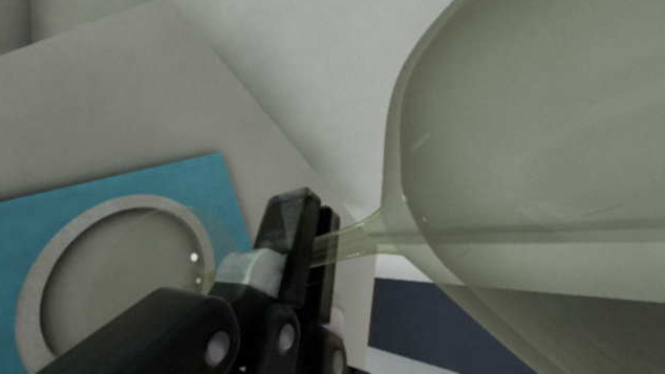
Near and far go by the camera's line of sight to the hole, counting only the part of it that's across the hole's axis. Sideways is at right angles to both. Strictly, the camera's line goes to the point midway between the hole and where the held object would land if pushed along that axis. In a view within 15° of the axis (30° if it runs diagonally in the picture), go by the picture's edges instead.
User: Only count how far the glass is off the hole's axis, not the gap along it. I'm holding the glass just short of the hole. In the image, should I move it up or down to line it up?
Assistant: down

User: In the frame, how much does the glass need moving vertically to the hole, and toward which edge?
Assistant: 2.9 mm, toward the bottom edge

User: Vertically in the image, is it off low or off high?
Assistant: High

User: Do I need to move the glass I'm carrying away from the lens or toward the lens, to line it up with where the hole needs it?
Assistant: I need to move it toward the lens.

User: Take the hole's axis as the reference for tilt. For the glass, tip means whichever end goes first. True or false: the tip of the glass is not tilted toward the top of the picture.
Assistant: True

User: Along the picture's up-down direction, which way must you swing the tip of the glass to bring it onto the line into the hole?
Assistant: Upward

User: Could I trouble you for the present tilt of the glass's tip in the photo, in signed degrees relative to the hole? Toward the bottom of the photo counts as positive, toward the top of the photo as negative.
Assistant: +15°

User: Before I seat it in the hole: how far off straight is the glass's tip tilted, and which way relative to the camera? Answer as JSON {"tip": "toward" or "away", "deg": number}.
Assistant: {"tip": "toward", "deg": 2}
